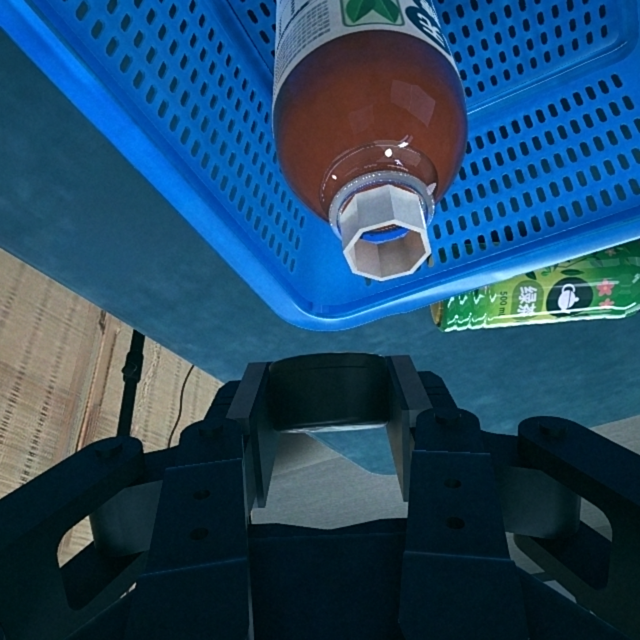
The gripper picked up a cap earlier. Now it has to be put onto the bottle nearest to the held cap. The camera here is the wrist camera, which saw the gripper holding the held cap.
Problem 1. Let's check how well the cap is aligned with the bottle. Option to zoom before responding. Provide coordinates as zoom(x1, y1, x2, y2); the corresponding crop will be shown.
zoom(190, 140, 570, 520)
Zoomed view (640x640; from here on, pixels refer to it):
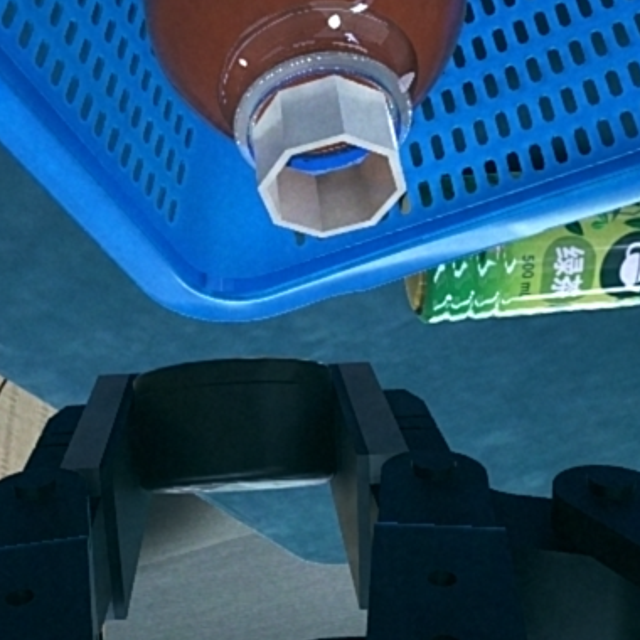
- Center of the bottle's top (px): [332, 189]
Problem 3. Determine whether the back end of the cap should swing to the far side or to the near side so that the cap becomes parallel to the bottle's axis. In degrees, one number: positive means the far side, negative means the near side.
-22
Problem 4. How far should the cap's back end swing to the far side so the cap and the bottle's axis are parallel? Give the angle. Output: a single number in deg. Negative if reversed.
-22
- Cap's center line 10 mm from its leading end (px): [236, 440]
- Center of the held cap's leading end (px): [232, 375]
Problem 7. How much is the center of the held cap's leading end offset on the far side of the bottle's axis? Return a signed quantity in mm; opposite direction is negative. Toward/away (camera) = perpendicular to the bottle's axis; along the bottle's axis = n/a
5
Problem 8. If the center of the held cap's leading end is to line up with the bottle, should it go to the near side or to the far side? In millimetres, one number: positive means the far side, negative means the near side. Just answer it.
-5
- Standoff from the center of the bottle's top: 32 mm
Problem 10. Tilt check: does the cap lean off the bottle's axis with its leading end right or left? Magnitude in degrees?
2 degrees right
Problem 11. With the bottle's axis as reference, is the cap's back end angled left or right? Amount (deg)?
2 degrees left
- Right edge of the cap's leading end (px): [331, 368]
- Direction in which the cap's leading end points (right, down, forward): [-0.05, -0.97, 0.24]
